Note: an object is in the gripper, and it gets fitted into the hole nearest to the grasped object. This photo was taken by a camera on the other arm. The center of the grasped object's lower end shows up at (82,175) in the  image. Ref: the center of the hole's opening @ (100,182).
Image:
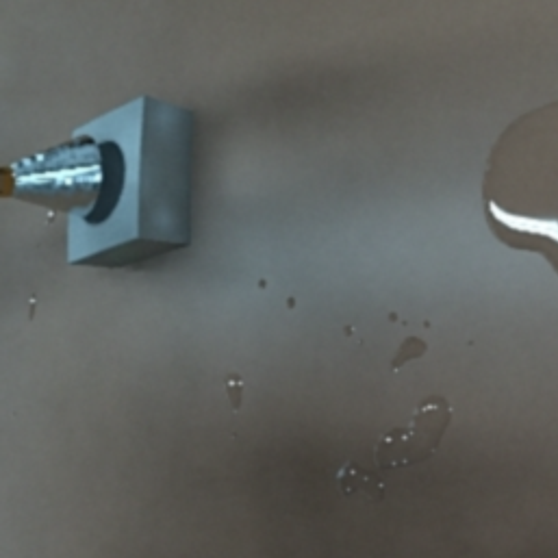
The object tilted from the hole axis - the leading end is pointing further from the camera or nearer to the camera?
Nearer

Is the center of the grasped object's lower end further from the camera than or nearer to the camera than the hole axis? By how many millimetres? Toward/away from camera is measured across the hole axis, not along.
Unclear from this view: probably between 10 mm further and 20 mm further. A closer look or another angle would help.

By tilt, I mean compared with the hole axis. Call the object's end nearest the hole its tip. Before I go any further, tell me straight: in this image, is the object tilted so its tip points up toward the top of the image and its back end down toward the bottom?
Yes

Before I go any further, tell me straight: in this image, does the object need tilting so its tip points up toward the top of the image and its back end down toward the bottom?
No
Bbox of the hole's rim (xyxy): [77, 141, 125, 224]
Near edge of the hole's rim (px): (123,187)
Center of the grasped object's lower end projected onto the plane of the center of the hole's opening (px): (90,177)
